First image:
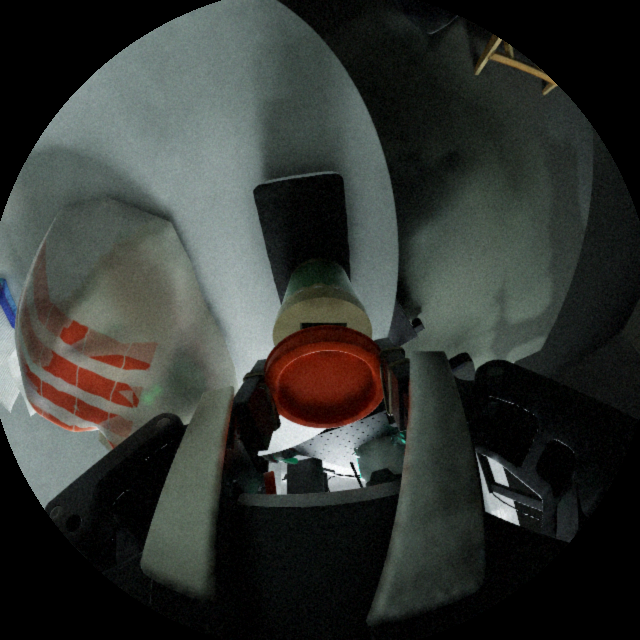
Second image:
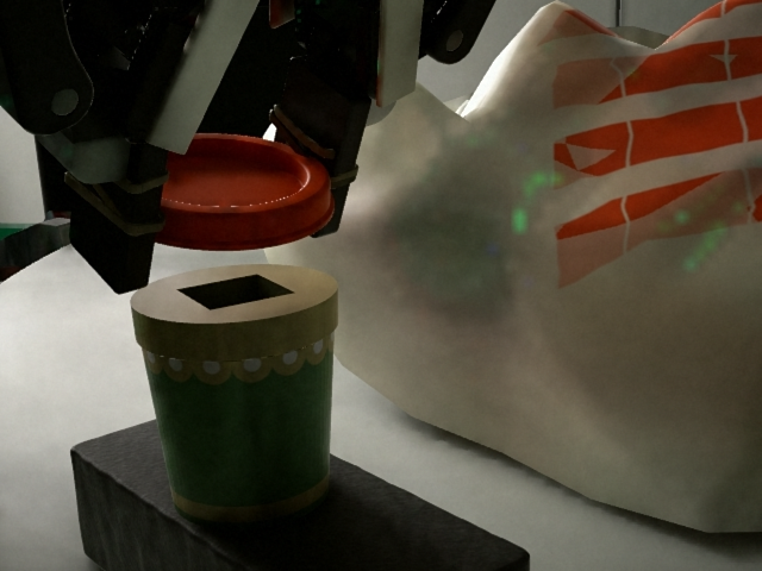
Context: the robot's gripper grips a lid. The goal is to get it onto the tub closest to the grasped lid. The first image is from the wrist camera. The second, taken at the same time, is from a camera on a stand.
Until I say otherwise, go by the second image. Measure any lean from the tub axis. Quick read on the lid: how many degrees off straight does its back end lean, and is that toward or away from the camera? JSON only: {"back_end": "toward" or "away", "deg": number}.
{"back_end": "toward", "deg": 11}
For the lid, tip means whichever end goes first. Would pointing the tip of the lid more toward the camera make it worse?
No
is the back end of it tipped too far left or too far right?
right
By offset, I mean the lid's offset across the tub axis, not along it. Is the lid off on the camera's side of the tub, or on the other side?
the other side
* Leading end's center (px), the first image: (325, 379)
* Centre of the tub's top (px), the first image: (322, 339)
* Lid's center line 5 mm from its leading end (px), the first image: (326, 388)
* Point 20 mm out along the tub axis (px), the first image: (325, 374)
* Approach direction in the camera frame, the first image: [-0.05, -0.63, 0.77]
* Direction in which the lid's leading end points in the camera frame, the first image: [-0.03, -0.45, 0.89]
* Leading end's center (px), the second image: (218, 201)
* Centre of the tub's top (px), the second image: (234, 290)
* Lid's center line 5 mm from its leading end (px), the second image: (218, 181)
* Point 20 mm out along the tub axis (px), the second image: (226, 203)
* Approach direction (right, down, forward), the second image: [0.05, 0.96, 0.29]
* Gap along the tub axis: 20 mm
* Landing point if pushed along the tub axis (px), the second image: (226, 286)
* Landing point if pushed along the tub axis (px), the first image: (323, 346)
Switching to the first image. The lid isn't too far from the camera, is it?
Yes, it is.
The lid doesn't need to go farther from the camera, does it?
No, it doesn't.
